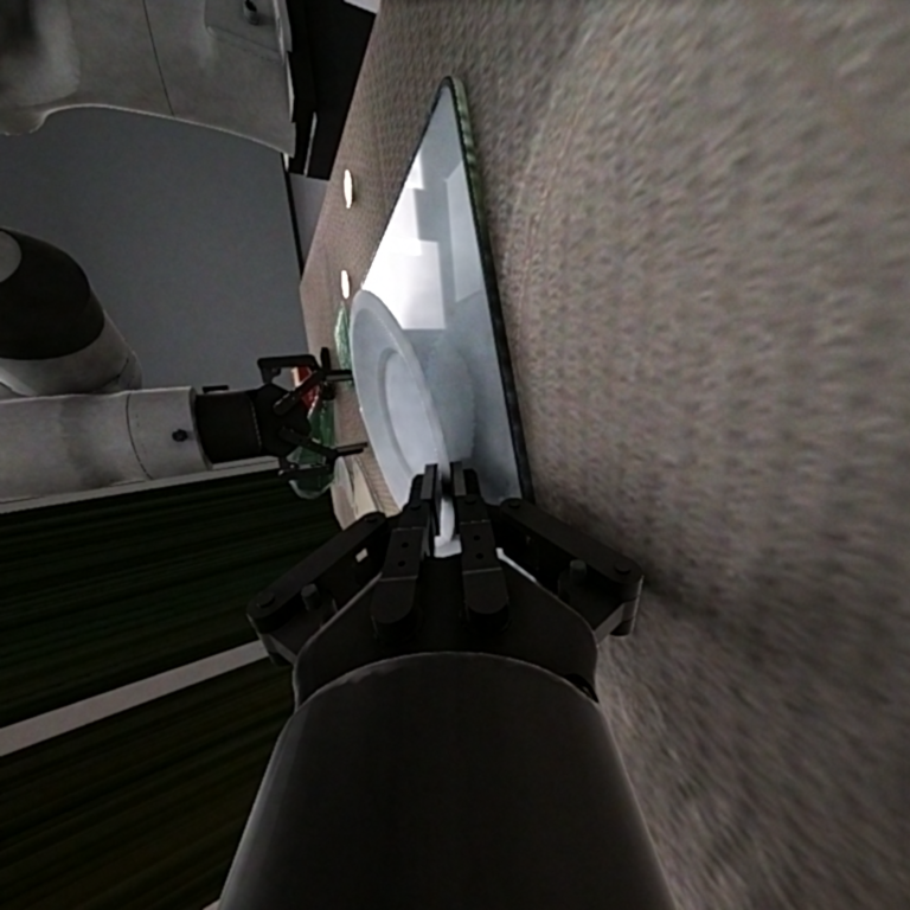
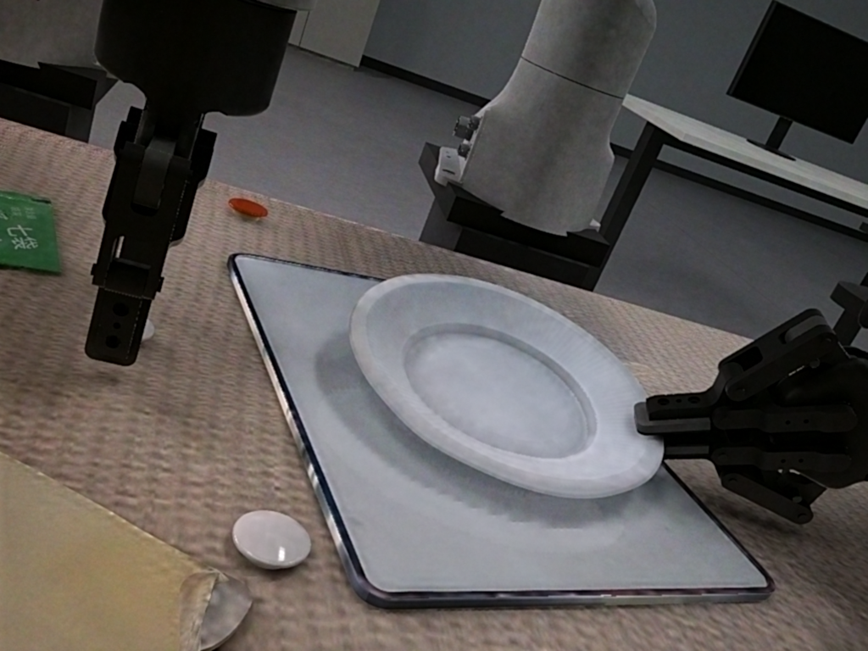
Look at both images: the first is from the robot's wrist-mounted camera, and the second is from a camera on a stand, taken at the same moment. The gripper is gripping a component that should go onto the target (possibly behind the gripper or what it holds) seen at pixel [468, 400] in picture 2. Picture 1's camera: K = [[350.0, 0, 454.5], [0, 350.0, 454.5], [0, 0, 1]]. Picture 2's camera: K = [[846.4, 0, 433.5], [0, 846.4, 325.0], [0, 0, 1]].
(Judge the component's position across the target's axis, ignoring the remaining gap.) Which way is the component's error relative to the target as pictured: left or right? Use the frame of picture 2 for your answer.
Right
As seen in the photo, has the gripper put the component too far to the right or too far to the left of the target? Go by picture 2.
It has put it too far to the right.
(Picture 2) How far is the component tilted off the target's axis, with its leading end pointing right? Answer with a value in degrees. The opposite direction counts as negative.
-2
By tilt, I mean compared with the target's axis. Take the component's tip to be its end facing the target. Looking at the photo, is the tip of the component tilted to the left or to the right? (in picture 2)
To the left.
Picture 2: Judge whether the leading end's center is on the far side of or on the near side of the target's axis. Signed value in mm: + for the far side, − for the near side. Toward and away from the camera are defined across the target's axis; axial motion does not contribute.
-6.1
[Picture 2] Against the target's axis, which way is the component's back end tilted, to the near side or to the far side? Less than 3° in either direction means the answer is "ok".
near side
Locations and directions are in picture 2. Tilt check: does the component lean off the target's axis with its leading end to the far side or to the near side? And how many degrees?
far side, 8°
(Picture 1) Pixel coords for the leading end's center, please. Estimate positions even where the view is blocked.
(411,425)
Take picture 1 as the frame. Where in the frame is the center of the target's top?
(422,408)
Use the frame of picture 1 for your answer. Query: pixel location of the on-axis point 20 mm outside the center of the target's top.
(398,410)
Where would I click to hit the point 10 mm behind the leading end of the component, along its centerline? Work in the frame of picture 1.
(398,428)
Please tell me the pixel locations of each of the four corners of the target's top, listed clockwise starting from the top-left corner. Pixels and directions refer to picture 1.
(450,72), (552,654), (410,561), (361,291)
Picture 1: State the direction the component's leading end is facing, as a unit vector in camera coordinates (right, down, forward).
[0.87, -0.30, 0.39]
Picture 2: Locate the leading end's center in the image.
(497,392)
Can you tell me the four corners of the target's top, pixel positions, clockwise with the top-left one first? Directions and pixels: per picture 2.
(230,254), (515,306), (777,589), (369,596)
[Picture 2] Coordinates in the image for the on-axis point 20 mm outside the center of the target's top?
(481,370)
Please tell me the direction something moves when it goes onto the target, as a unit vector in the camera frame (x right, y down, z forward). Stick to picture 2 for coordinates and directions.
[-0.35, 0.86, 0.37]
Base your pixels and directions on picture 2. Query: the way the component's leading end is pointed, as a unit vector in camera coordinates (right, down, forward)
[-0.35, 0.79, 0.50]
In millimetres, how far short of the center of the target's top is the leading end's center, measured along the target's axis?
14.3 mm
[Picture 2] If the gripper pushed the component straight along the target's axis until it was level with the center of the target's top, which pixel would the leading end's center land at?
(487,414)
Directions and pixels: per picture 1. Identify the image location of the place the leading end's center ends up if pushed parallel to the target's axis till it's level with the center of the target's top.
(428,422)
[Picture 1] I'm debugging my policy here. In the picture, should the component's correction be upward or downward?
Upward
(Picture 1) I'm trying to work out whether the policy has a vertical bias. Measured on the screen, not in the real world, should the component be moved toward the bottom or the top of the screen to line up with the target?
Top
